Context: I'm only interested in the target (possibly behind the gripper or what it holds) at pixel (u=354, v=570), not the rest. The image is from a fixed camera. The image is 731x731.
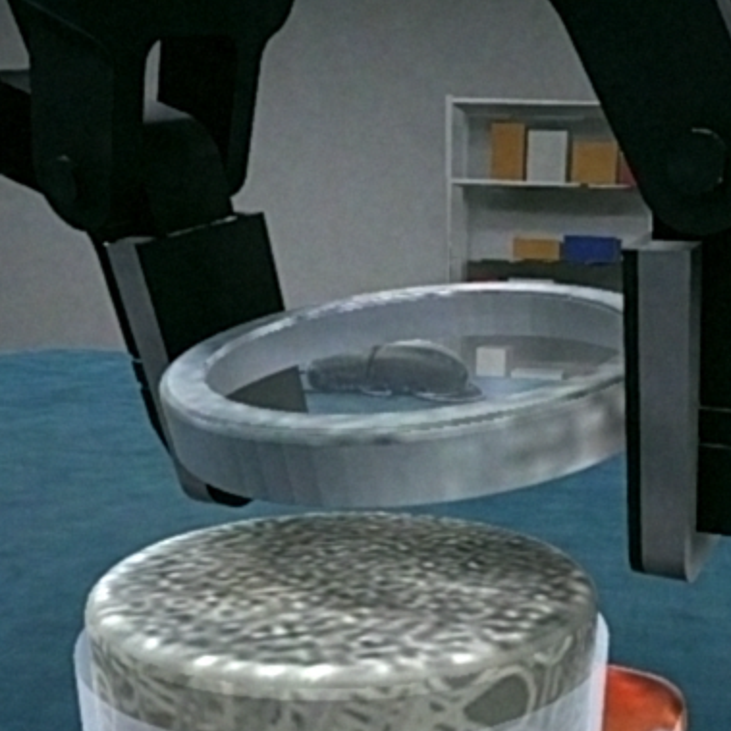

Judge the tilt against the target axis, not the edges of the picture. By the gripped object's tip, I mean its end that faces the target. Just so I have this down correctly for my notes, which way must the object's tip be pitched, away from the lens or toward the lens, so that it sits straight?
Toward
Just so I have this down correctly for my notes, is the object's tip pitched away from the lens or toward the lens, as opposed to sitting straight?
Away
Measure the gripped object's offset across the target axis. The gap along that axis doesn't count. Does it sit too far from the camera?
Yes.
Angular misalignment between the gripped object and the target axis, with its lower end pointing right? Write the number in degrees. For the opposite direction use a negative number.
8.2
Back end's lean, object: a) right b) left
b
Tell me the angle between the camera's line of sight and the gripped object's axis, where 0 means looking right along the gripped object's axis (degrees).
71.4
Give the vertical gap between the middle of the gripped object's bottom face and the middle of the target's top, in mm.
17.2
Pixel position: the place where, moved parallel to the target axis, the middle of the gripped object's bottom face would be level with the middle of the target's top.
(430, 529)
